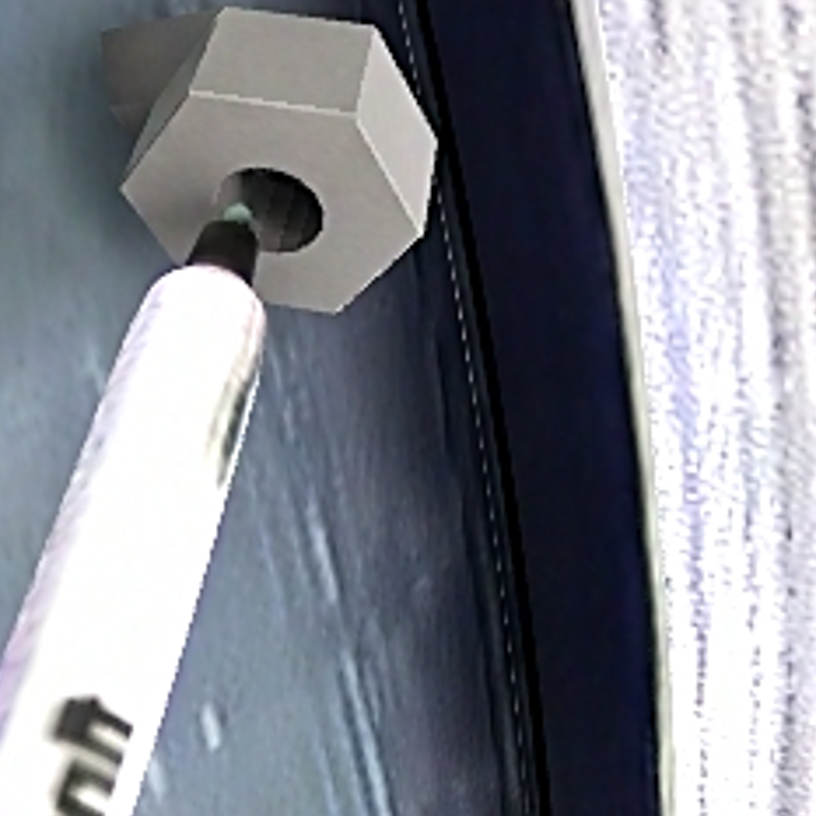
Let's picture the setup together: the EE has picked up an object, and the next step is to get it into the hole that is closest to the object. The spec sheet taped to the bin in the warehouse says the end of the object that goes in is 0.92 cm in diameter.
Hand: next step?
Move the object 3.6 mm right. Then guide it straight in.

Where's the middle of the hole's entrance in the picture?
x=267, y=211

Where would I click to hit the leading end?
x=240, y=208

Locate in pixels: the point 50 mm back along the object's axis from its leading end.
x=137, y=525

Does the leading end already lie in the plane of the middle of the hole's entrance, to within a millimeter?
Yes

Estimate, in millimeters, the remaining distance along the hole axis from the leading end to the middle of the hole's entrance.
0.1 mm

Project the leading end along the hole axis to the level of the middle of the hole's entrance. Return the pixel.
x=240, y=207

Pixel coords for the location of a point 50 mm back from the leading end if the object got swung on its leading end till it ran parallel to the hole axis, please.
x=134, y=524

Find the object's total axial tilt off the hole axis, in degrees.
0°
